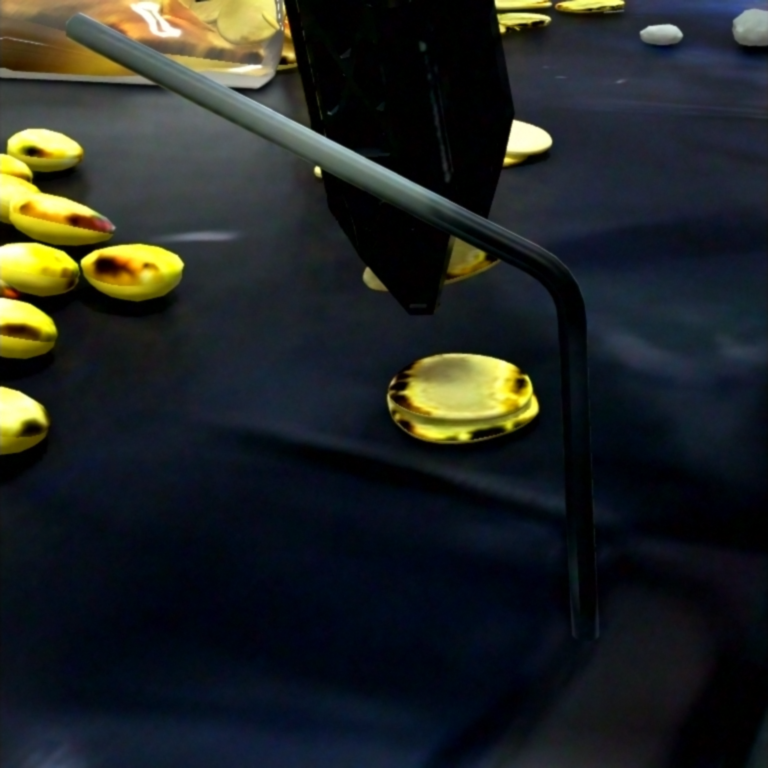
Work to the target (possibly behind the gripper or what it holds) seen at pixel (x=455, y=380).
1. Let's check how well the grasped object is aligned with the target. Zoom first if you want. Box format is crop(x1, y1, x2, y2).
crop(280, 200, 590, 510)
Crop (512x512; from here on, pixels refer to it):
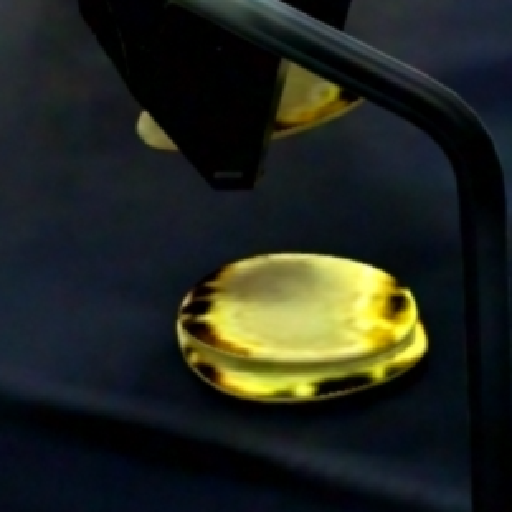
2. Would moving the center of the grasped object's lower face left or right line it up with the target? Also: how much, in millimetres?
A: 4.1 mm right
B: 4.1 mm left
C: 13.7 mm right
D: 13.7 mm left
A
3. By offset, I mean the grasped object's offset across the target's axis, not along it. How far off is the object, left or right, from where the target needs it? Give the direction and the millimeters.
4.1 mm left
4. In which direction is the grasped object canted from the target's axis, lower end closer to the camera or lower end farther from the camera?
closer
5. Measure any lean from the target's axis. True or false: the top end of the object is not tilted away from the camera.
False
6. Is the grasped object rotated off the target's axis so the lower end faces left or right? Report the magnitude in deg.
right, 11°
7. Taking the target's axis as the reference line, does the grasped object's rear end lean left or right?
left
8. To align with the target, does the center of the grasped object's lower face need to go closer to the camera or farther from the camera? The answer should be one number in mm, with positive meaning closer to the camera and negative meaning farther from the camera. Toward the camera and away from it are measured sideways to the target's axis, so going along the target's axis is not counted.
5.5
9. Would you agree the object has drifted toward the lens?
No
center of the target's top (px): (289, 298)
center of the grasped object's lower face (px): (256, 115)
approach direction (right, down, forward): [0.03, 0.91, 0.41]
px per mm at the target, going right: 7.2
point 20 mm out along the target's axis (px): (287, 163)
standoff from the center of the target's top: 25.0 mm
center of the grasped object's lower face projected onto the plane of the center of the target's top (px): (259, 283)
